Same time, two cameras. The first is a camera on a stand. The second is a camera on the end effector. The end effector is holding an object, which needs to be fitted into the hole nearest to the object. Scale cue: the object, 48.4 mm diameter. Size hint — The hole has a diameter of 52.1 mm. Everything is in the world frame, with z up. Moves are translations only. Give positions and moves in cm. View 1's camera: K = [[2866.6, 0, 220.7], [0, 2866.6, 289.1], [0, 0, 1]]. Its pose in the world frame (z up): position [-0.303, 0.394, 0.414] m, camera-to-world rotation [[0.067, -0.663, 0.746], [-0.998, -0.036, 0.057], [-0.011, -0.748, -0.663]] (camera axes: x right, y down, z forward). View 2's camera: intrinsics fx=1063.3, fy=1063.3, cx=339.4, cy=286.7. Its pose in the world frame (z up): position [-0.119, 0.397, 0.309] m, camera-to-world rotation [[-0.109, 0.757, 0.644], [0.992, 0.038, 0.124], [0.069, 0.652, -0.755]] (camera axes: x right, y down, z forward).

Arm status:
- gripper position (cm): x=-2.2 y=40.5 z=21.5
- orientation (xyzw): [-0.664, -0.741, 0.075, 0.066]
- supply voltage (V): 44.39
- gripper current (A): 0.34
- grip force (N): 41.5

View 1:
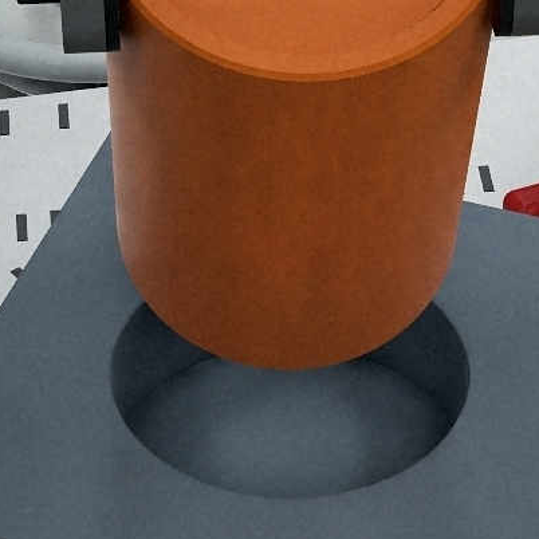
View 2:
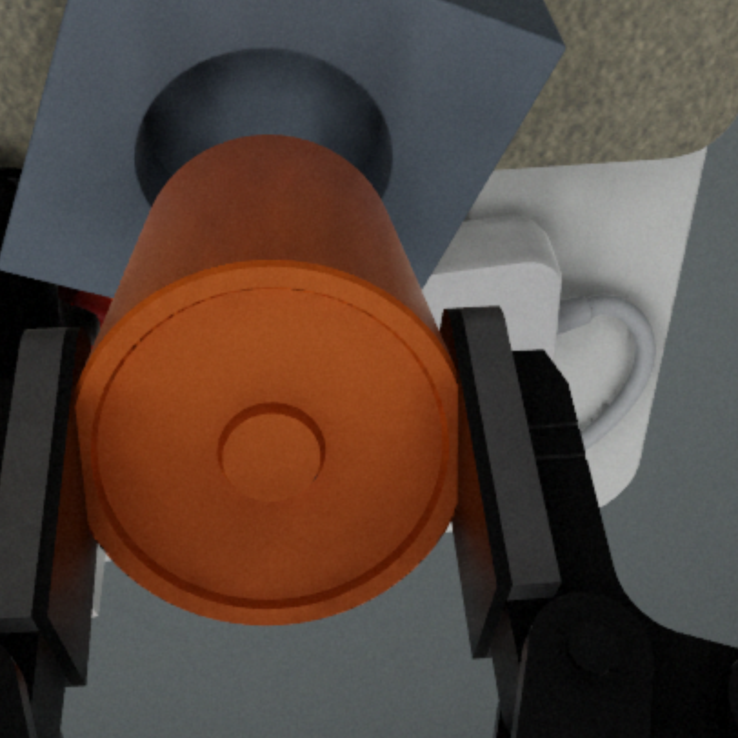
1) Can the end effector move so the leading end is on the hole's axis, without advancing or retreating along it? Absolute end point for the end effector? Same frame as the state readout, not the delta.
x=-2.7 y=40.4 z=21.5
